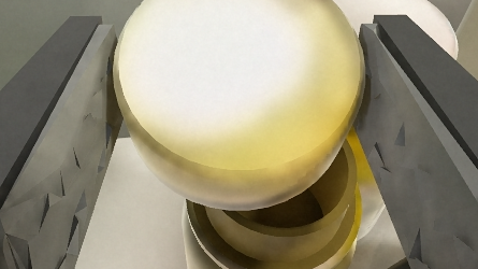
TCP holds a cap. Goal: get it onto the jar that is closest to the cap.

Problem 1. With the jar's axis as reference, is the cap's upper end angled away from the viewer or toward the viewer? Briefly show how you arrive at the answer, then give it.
If it were straight, the cap would be seen about 37° from end-on
It's seen about 25° from end-on
Its upper end leans 37 - 25 = 12° toward the viewer, so its lower end points away from the viewer
Answer: toward
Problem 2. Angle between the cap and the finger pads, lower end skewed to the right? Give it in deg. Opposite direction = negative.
0
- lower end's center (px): [236, 103]
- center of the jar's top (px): [278, 161]
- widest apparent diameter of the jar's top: 158 px
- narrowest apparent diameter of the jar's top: 134 px
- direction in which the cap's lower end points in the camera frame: [0.02, 0.49, 0.87]
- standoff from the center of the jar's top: 15.3 mm
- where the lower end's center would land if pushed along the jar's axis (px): [233, 157]
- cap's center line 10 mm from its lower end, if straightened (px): [238, 57]
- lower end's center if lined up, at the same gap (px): [288, 107]
